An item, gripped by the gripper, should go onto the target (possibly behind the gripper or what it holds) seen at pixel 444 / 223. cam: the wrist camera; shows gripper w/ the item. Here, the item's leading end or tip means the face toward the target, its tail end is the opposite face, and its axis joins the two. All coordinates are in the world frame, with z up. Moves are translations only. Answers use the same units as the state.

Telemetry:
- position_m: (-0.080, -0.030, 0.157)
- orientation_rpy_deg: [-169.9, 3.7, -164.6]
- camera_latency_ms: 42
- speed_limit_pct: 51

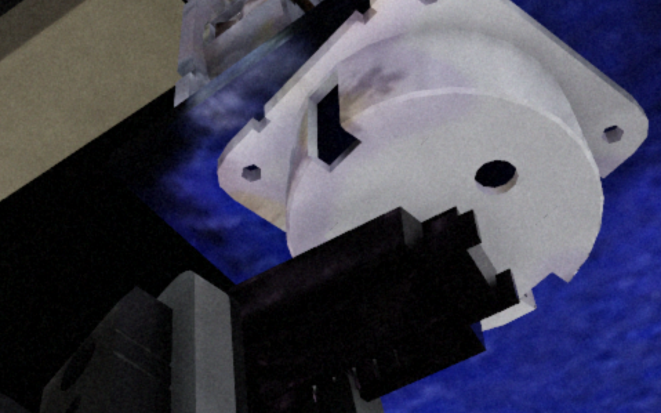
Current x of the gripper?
-0.080 m
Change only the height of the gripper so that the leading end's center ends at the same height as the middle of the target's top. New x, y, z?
(-0.080, -0.030, 0.139)
